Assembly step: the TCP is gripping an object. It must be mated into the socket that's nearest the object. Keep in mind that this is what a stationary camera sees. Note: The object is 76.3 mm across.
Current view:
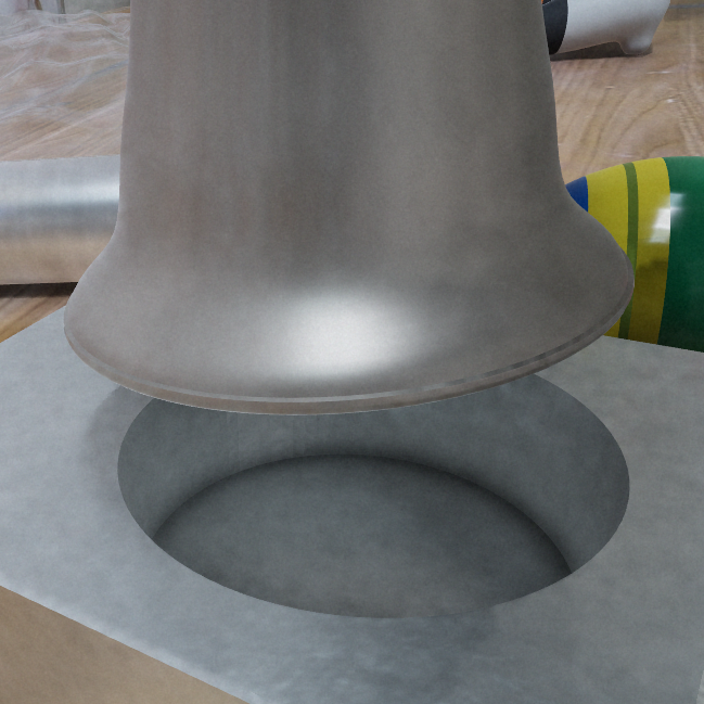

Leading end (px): (329, 287)
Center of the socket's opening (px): (358, 444)
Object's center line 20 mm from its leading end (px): (326, 132)
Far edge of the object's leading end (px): (338, 208)
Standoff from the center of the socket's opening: 0.0242 m
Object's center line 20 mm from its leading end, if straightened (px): (336, 132)
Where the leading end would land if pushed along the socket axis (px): (323, 432)
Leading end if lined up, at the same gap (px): (370, 295)

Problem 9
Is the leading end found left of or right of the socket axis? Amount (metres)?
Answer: 0.0058 m left

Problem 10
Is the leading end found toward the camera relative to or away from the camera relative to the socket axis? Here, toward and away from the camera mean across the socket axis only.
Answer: Away

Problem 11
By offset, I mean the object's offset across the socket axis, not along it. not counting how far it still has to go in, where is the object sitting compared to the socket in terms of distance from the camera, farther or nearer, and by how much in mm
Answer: farther, 3.2 mm

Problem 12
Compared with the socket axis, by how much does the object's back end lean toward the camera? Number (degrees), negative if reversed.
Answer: -1

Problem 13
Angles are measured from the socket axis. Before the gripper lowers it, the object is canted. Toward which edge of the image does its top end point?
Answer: Left
